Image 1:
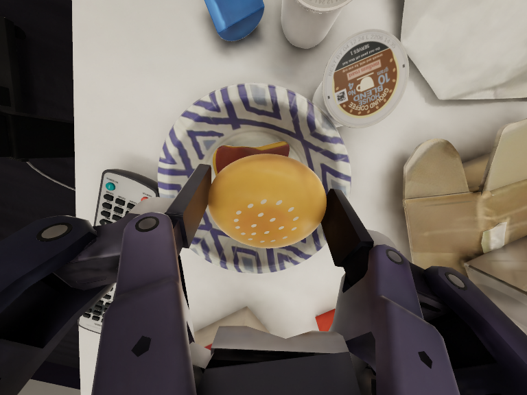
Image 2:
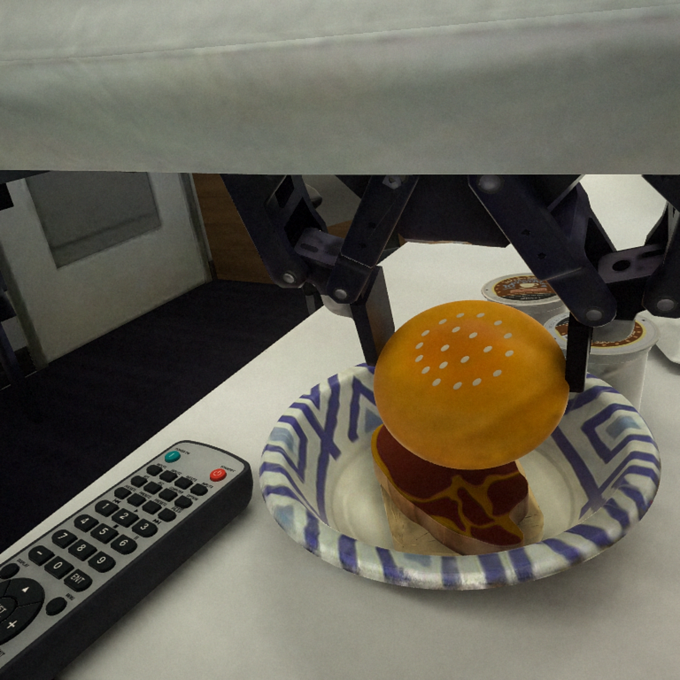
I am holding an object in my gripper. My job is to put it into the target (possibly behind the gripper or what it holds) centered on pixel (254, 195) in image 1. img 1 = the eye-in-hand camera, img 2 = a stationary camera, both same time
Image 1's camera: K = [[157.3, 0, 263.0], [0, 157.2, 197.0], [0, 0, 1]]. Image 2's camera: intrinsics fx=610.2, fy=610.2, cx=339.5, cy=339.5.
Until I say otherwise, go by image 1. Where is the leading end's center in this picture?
(266, 204)

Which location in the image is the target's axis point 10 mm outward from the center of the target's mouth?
(253, 199)

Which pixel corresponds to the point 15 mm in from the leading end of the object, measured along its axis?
(266, 222)

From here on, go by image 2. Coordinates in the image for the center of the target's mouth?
(446, 428)

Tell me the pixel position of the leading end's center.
(468, 384)

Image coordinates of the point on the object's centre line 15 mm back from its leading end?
(465, 361)

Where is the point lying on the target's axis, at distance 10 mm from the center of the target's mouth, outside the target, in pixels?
(445, 407)

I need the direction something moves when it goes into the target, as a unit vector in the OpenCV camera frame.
[0.14, 0.90, 0.42]

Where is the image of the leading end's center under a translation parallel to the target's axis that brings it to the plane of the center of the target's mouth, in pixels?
(470, 429)

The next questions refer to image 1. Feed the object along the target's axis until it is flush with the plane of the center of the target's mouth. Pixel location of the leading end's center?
(266, 196)

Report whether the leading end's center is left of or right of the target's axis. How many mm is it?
right, 9.3 mm

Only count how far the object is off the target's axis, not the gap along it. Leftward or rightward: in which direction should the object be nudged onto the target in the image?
Leftward

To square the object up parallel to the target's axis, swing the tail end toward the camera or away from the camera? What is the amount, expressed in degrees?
toward, 25.5°

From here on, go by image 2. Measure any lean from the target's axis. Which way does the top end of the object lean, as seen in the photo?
Left

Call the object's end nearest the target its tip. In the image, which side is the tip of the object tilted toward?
Right
